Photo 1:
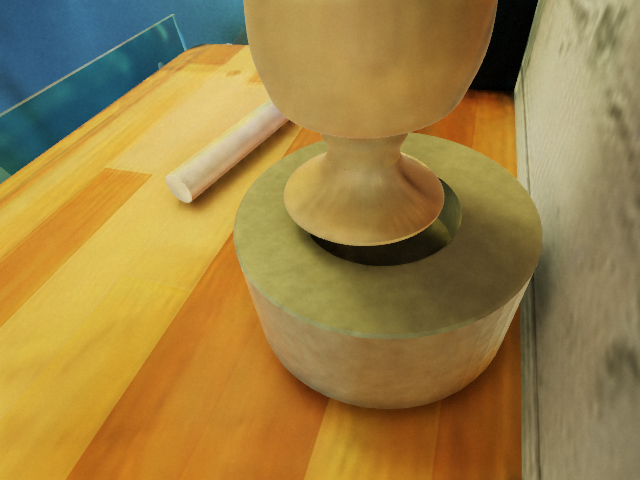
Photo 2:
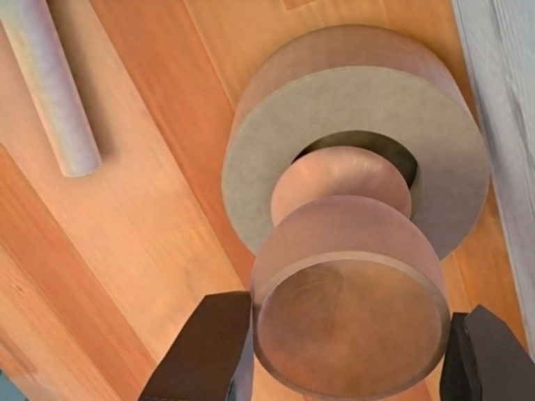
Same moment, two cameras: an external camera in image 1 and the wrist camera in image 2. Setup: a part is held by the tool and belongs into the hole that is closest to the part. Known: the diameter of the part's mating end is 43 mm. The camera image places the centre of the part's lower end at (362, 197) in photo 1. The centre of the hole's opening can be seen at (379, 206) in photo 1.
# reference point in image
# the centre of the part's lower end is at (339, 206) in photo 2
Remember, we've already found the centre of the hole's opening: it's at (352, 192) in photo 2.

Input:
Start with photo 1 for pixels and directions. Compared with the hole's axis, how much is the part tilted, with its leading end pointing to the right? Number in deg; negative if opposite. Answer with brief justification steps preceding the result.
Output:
Leading end at (362, 197)
30 mm back along its center line: (364, 88)
If it were straight, that would be at (360, 92)
The difference has a component of 4.2 px to the right
At about 4.5 px/mm, that's 4.2 / 4.5 = 0.9 mm
Its rear end leans asin(0.9 / 30) = 2° that way, so its leading end points to the left
Final answer: -2
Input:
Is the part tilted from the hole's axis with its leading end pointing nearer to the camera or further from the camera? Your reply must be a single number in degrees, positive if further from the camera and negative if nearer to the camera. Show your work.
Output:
Leading end at (362, 197)
30 mm back along its center line: (364, 88)
If it were straight, that would be at (360, 92)
The difference has a component of 3.6 px further from the camera
At about 2.02 px/mm, that's 3.6 / 2.02 = 1.8 mm
Its rear end leans asin(1.8 / 30) = 3° that way, so its leading end points nearer to the camera
Final answer: -3
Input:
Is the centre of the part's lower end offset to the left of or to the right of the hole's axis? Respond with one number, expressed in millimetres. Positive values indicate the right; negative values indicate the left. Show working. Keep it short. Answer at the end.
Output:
Leading end at (362, 197), hole at (379, 206)
Gap along the axis ≈ 3.7 mm
Pushed straight in, it lands at (362, 207)
Its miss has a component of 17.4 px to the left
Scale that way ≈ 3.58 px/mm
Offset = 17.4 / 3.58 = 4.9 mm
Final answer: -4.9
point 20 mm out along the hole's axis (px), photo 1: (381, 144)
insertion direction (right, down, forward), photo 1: [0.09, 0.70, 0.71]
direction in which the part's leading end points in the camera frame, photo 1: [0.05, 0.74, 0.67]
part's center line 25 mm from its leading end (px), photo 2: (343, 252)
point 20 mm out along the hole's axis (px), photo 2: (356, 230)
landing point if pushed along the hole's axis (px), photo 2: (339, 199)
